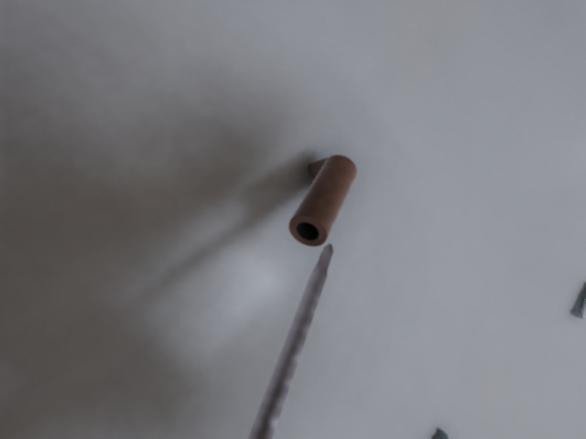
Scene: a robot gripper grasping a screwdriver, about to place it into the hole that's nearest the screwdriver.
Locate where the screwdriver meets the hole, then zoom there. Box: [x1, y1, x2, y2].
[280, 190, 390, 300]
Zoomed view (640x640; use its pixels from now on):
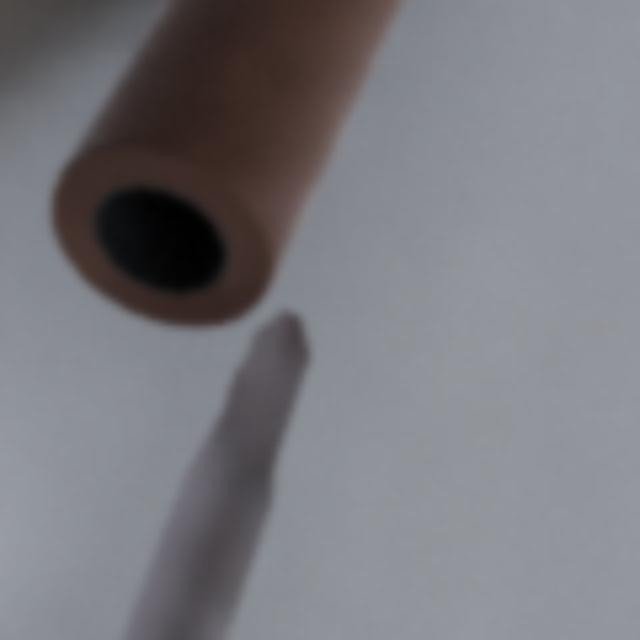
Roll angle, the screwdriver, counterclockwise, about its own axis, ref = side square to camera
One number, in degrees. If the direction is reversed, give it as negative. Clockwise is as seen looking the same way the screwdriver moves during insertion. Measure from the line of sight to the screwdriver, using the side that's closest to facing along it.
-4
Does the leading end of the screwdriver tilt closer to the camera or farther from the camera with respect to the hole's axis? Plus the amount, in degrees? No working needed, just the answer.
3 degrees farther
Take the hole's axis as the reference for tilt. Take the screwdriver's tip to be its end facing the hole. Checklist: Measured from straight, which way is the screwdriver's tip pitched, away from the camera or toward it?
The tip is pitched 3° away from the camera.
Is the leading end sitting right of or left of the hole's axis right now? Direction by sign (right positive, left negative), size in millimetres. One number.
+8.8
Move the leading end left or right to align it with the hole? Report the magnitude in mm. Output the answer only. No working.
8.8 mm left
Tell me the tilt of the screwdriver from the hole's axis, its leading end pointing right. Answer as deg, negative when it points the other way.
-3
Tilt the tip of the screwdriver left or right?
Right
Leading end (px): (290, 316)
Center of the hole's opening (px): (159, 240)
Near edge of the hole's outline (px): (179, 197)
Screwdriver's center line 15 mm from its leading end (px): (222, 503)
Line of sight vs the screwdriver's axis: 45 degrees
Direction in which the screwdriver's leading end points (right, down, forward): [0.31, -0.62, 0.72]
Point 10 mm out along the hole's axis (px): (99, 355)
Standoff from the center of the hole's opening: 2.0 mm
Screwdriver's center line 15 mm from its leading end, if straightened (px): (205, 505)
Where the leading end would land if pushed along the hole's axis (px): (300, 293)
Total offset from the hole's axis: 8.9 mm
